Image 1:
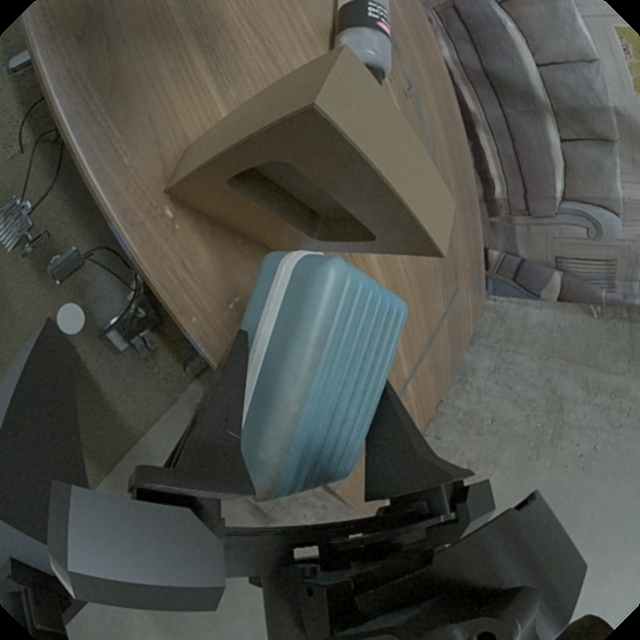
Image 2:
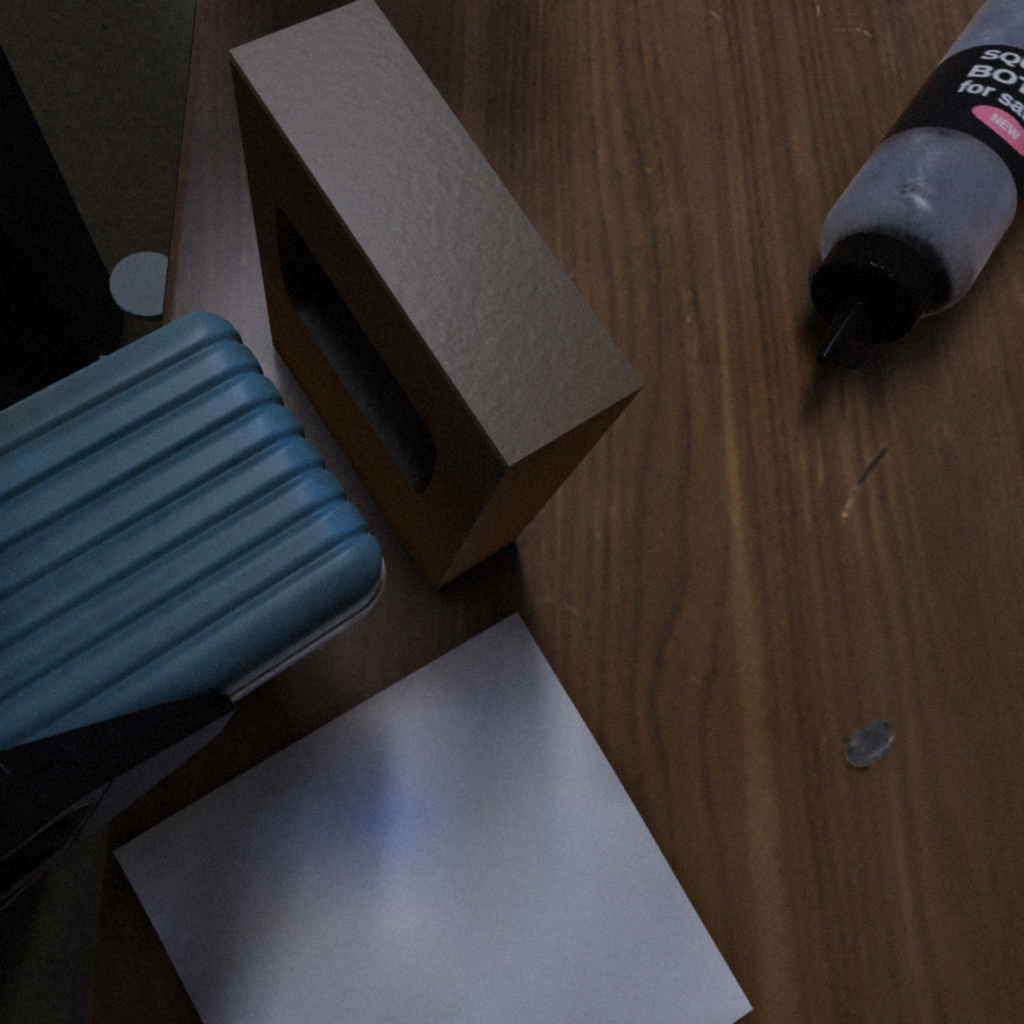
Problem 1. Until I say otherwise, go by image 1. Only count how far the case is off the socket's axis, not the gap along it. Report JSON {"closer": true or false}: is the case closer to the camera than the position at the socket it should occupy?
{"closer": false}
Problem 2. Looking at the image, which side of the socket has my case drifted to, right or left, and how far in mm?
Right, 30 mm
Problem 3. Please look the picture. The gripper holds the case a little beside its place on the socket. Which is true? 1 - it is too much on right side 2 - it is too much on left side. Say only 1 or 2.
1
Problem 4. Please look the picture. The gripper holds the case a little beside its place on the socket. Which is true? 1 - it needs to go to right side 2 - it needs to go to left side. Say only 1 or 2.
2
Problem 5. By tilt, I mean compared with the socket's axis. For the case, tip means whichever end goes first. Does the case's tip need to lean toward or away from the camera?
It needs to lean away from the camera.
